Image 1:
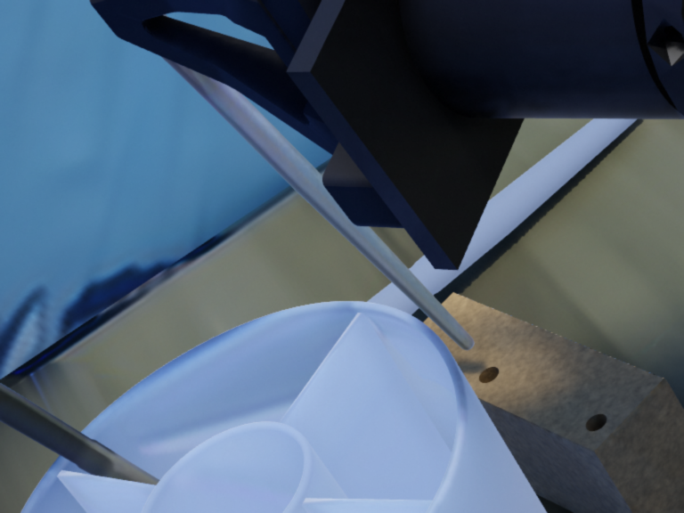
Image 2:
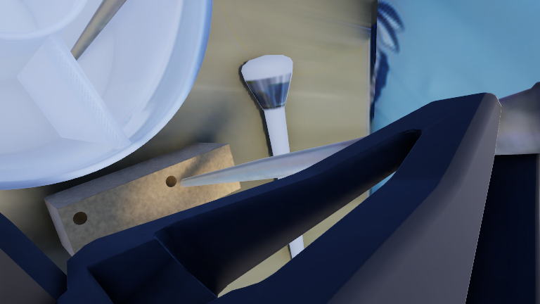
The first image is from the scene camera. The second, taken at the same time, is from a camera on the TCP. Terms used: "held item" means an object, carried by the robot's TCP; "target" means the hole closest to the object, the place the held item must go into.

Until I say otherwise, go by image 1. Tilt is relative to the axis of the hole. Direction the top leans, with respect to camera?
Toward the camera.
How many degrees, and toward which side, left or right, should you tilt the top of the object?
9.6 degrees, right
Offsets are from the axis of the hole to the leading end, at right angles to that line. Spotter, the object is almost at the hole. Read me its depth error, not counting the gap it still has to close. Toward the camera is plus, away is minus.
-2.2 mm
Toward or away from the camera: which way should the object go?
Toward the camera
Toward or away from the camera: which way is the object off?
Away from the camera
